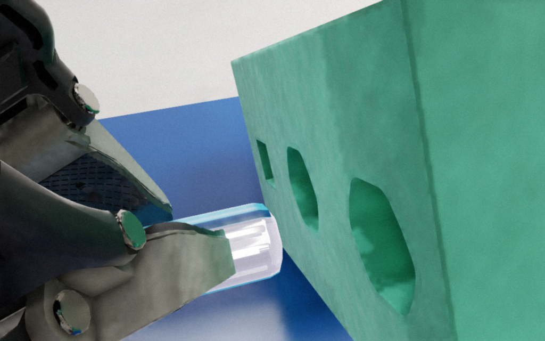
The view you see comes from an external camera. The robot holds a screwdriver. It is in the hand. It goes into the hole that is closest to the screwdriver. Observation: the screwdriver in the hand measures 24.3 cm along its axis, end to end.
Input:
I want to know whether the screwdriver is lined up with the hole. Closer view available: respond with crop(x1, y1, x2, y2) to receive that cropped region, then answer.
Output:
crop(190, 101, 430, 341)
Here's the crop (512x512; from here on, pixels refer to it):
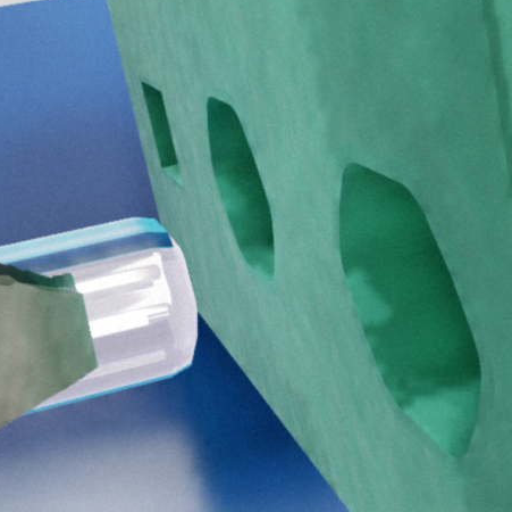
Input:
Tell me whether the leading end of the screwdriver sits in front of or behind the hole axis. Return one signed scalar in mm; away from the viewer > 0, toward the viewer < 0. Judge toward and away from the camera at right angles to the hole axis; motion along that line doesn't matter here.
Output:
-0.9
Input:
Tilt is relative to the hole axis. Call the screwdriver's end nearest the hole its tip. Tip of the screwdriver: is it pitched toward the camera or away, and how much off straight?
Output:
Away, 2°
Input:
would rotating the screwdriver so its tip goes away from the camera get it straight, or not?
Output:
no
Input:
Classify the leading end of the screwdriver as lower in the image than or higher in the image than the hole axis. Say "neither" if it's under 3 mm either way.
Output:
lower
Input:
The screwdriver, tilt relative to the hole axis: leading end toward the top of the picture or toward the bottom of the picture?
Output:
down
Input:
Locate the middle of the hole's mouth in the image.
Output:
(239, 188)
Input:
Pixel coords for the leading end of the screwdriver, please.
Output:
(184, 288)
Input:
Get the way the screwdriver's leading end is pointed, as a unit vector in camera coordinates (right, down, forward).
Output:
[0.96, -0.20, 0.21]
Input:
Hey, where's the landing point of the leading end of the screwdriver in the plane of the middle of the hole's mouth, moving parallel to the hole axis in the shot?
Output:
(263, 263)
